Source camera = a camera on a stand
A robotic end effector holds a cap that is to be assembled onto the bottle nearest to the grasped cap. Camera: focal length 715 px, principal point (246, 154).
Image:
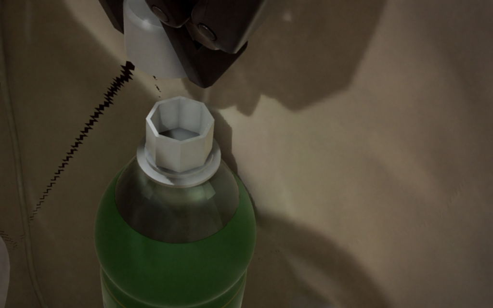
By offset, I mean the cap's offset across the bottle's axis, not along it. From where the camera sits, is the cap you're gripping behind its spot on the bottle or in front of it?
In front
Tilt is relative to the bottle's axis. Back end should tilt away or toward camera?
away
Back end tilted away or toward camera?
toward
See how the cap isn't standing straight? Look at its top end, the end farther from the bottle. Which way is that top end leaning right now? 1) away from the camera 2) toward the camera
2
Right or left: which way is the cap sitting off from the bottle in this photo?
left
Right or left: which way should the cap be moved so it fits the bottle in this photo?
right
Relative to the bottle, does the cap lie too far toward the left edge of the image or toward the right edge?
It lies too far toward the left edge.
